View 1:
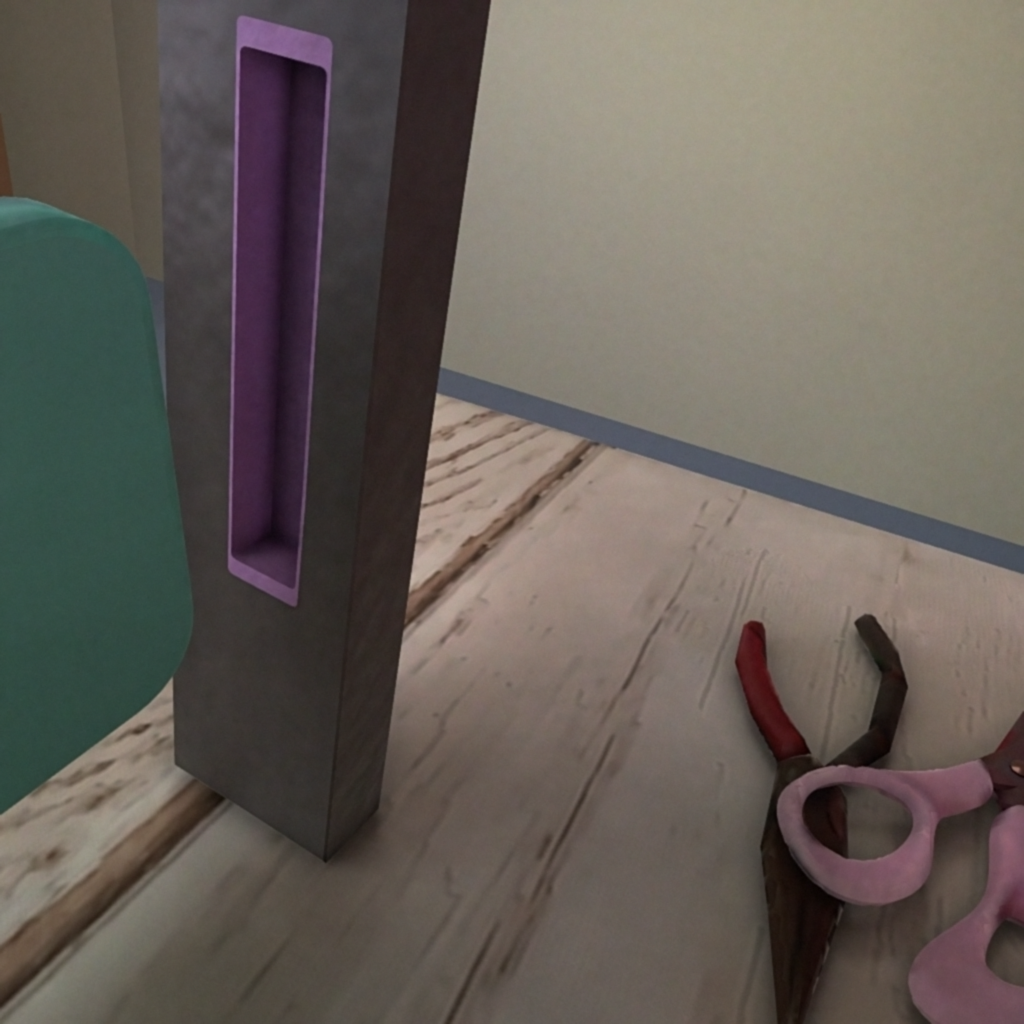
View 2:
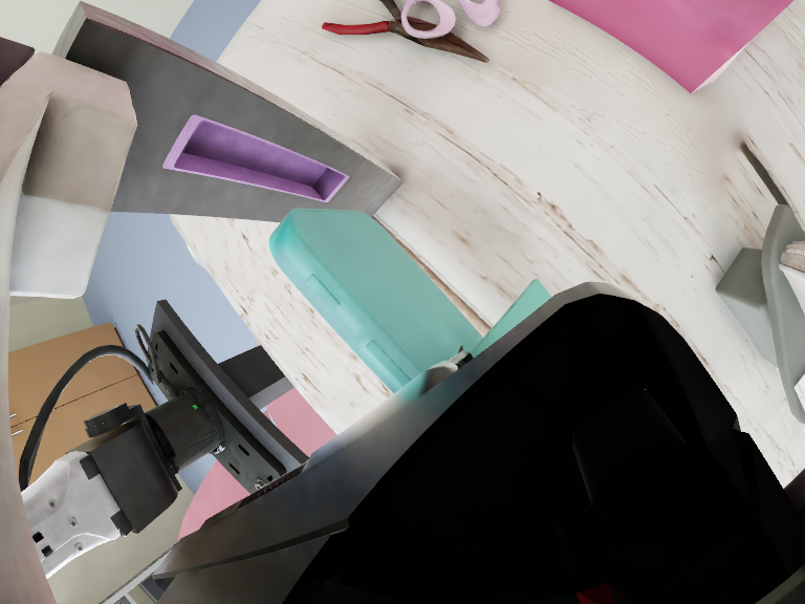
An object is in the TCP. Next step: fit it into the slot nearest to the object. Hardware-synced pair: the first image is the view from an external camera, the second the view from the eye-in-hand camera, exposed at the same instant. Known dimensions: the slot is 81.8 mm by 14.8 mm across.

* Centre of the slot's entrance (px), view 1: [271, 353]
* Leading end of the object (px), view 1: [153, 459]
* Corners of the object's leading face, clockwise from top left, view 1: [91, 230], [148, 254], [200, 636], [156, 608]
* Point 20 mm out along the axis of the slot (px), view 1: [168, 390]
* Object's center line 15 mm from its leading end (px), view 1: [60, 508]
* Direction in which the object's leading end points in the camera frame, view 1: [0.54, -0.46, 0.70]
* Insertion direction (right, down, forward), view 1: [0.49, -0.38, 0.79]
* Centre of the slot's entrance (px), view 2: [280, 170]
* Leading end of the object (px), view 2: [325, 218]
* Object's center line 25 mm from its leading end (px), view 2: [373, 270]
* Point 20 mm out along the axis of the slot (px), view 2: [314, 207]
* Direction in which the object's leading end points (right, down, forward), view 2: [-0.68, -0.74, -0.03]
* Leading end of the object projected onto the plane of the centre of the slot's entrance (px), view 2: [293, 184]
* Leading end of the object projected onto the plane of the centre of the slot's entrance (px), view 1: [250, 418]

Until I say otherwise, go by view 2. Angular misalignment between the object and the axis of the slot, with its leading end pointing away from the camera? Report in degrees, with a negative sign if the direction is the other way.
-7

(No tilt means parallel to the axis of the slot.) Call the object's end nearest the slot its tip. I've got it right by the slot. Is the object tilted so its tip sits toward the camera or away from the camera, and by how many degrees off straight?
Tip toward the camera, 7°

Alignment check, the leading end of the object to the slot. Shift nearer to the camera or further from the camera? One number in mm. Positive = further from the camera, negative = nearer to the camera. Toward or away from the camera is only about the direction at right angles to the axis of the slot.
-13.0

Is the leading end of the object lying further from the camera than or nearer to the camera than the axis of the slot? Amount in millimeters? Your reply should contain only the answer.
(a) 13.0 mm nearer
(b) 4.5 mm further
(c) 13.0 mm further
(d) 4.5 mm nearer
c

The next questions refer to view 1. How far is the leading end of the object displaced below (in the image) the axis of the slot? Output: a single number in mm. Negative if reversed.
8.0

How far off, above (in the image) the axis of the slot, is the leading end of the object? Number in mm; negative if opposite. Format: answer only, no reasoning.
-8.0
